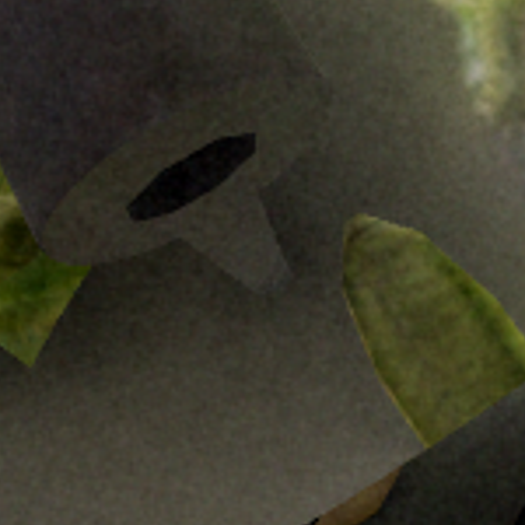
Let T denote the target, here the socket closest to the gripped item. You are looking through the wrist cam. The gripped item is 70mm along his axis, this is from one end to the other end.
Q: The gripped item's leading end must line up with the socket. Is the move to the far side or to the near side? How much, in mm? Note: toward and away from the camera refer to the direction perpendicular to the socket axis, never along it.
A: Near side, 6 mm

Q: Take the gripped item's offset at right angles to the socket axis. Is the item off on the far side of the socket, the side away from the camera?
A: Yes

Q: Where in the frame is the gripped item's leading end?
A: [351, 219]

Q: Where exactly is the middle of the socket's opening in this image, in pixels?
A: [192, 178]

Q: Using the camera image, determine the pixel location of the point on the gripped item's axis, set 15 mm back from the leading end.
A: [442, 348]

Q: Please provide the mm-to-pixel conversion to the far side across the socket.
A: 3.6

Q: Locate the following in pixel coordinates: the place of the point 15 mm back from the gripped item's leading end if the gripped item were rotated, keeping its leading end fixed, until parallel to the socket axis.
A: [439, 350]

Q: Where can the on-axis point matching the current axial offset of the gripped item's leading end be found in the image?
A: [244, 267]

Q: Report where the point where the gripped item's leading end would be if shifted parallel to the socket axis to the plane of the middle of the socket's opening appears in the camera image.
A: [300, 138]
